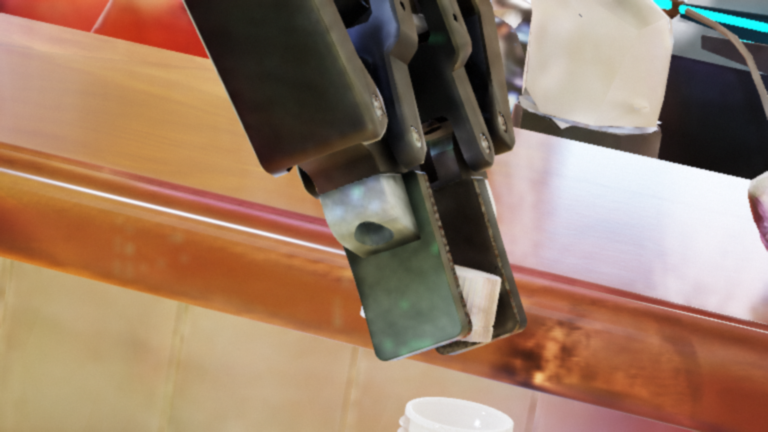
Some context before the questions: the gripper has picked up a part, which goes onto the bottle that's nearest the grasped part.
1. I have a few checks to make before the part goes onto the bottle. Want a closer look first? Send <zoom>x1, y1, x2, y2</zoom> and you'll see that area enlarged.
<zoom>230, 102, 560, 432</zoom>
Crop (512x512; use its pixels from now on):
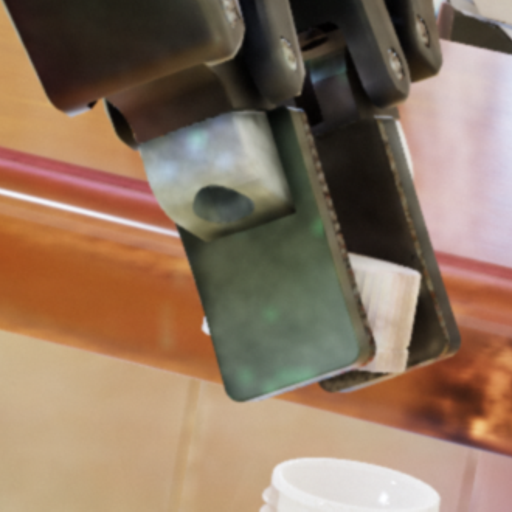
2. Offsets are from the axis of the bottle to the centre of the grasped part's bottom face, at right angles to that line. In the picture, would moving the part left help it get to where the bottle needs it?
No
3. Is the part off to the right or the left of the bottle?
It's off to the left.
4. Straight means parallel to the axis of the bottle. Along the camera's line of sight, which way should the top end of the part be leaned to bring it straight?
Toward the camera
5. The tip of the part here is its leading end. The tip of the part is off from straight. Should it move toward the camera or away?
away
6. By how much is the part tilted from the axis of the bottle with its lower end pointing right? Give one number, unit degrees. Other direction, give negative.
-1.3
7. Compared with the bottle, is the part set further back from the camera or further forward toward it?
Further back
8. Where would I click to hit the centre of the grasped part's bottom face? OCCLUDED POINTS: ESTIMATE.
(303, 351)
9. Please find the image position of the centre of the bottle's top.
(357, 484)
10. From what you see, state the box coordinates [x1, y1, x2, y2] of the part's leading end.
[201, 328, 404, 374]
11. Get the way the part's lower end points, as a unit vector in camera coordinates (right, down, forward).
[-0.20, 0.98, 0.06]
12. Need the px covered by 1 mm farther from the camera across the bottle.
1.9
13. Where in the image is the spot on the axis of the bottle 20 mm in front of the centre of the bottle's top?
(380, 354)
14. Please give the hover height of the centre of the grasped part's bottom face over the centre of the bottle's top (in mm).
18.1 mm
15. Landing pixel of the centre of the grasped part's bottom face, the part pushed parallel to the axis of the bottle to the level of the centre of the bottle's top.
(282, 468)
